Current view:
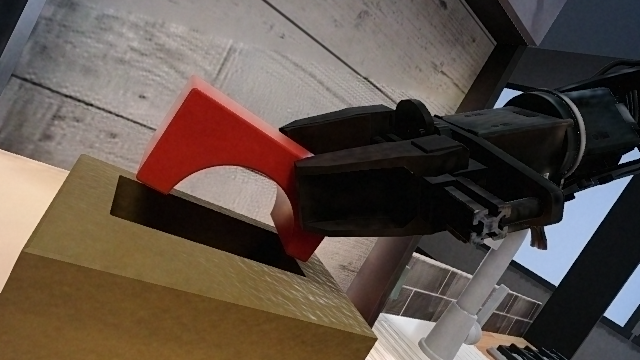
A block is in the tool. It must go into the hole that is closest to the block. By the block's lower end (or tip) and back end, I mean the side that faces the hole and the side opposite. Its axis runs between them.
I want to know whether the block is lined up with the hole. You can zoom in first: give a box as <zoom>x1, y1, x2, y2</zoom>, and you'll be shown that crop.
<zoom>50, 20, 390, 360</zoom>
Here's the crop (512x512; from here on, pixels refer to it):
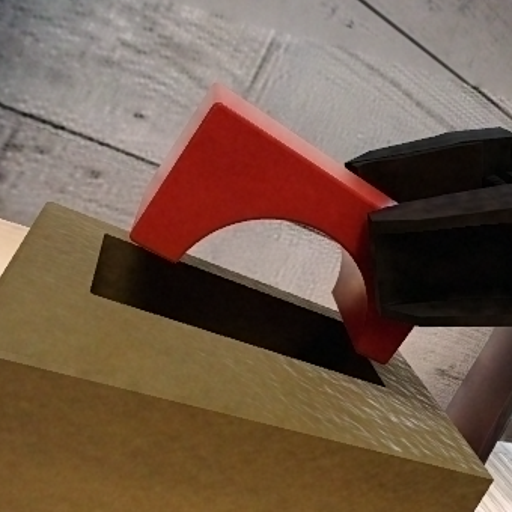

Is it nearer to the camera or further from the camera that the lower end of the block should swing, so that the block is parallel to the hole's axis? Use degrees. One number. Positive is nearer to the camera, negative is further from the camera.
+2

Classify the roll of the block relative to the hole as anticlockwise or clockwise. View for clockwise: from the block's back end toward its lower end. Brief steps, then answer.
Across its lower end, its midline runs from (134, 214) to (369, 335)
Matched to the hole, that would run from (133, 216) to (368, 332)
So it's rolled about 3° clockwise
=> clockwise

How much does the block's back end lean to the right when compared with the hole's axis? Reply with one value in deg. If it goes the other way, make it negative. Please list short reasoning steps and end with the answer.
Lower end at (265, 281)
30 mm back along its center line: (342, 173)
If it were straight, that would be at (329, 164)
The difference has a component of 15.3 px to the right
At about 4.65 px/mm, that's 15.3 / 4.65 = 3.3 mm
Its back end leans asin(3.3 / 30) = 6° that way, so its lower end points to the left
=> +6

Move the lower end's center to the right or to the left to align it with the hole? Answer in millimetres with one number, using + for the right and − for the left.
-0.2

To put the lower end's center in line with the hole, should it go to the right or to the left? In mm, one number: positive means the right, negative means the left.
-0.2

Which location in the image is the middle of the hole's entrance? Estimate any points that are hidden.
(247, 311)

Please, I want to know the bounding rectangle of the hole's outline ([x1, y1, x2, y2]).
[89, 232, 386, 388]

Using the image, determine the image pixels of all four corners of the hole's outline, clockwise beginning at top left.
(104, 232), (345, 323), (386, 388), (89, 293)

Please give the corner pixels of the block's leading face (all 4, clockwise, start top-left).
(142, 193), (356, 308), (385, 367), (125, 241)

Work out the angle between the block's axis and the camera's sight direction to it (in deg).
71

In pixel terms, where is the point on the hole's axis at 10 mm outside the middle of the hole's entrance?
(268, 273)

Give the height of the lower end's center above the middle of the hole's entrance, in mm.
8.1

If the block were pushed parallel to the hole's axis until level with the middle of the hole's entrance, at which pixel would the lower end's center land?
(248, 312)

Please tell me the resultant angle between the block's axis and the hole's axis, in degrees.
7
